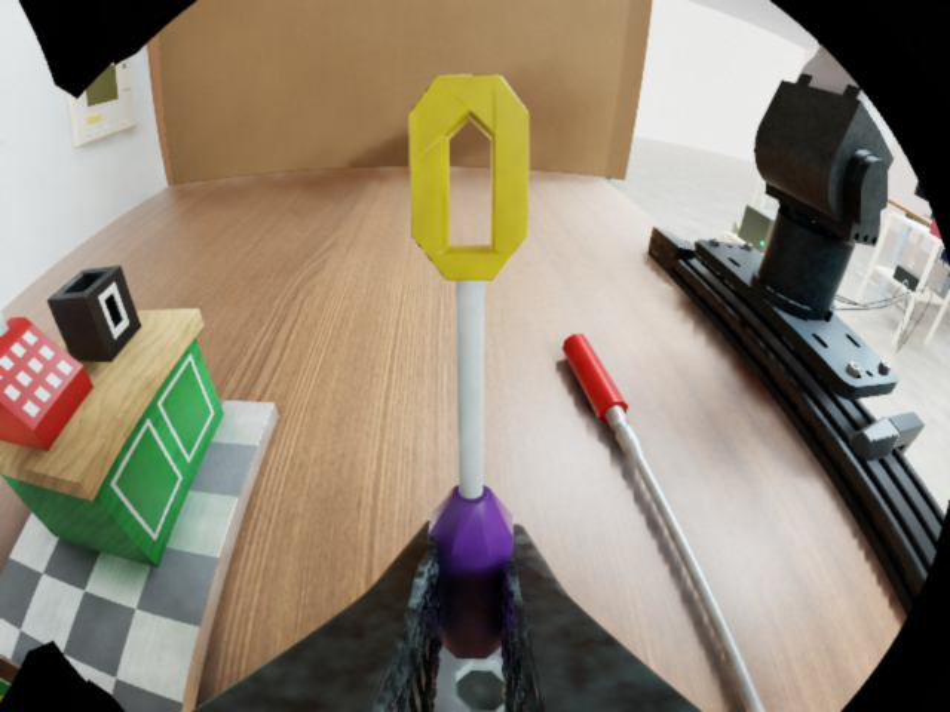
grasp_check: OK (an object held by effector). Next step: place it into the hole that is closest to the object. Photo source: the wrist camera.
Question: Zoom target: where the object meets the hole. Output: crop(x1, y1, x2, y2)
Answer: crop(320, 422, 610, 712)
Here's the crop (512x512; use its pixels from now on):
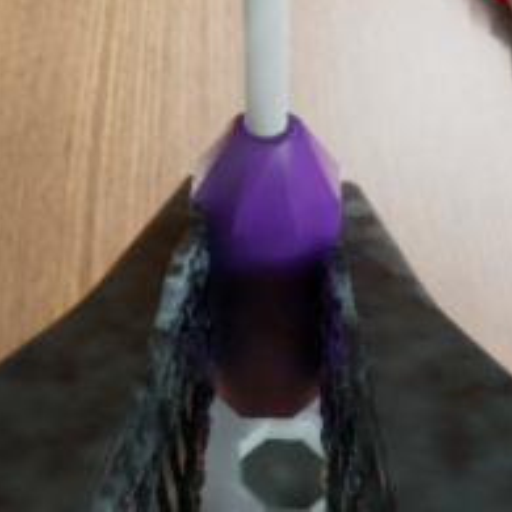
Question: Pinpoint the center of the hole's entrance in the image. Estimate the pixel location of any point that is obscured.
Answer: (288, 464)
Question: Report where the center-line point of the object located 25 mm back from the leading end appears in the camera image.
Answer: (267, 264)
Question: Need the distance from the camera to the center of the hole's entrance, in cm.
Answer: 14.0 cm
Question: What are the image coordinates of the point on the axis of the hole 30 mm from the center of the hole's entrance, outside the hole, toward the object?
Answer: (304, 425)
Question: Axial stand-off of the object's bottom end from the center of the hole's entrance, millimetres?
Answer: Can't tell exactly from nearly end-on: roughly 19 to 34 mm. A side view would settle it.
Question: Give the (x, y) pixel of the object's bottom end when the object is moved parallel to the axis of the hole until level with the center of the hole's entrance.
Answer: (259, 429)
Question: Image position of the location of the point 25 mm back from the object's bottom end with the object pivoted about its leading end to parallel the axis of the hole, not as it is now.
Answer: (279, 315)
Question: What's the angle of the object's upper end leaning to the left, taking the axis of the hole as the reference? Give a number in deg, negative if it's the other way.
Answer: 3
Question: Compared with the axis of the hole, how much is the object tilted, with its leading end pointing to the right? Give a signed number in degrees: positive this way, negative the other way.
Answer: 3
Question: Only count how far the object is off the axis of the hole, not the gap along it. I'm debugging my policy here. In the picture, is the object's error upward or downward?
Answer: Upward
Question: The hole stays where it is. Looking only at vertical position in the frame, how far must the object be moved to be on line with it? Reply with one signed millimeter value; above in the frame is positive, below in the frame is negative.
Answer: -6 mm
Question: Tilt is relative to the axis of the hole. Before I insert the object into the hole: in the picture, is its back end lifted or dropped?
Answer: Lifted
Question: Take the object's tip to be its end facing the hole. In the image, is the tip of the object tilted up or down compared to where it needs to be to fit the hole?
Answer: down
